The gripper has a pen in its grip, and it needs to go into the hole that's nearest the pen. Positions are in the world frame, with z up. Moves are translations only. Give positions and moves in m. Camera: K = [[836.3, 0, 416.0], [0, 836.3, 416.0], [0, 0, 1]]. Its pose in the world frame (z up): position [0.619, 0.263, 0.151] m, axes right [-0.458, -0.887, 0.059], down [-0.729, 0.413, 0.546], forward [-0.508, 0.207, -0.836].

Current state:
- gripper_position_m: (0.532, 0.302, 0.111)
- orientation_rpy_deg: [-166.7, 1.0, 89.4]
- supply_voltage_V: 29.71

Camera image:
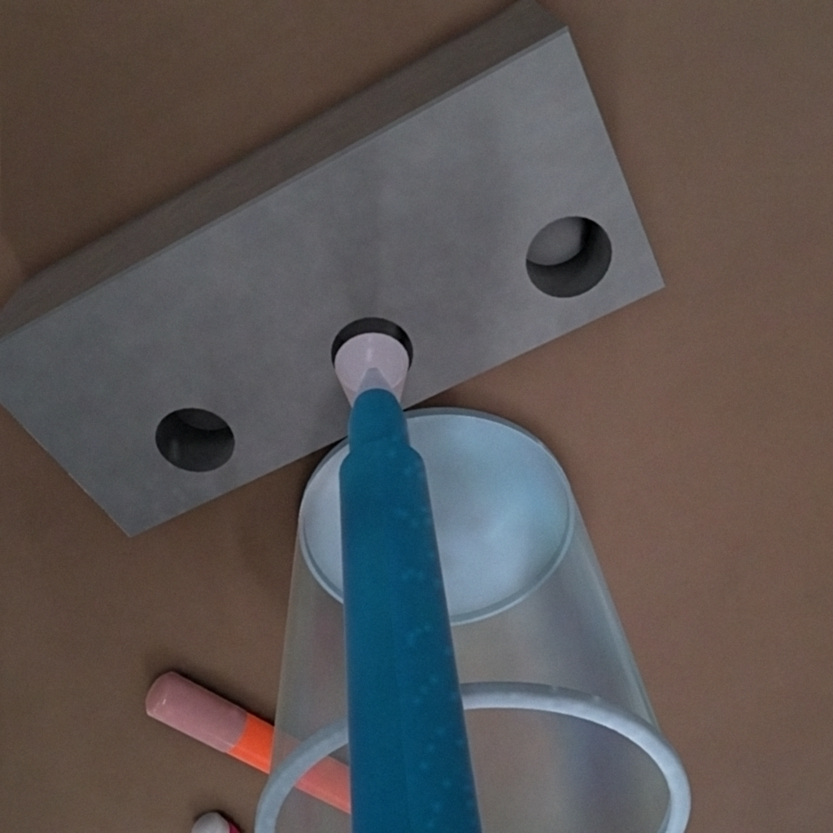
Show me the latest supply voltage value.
29.71 V
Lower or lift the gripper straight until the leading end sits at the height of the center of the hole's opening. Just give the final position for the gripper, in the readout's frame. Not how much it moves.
(0.532, 0.302, 0.109)
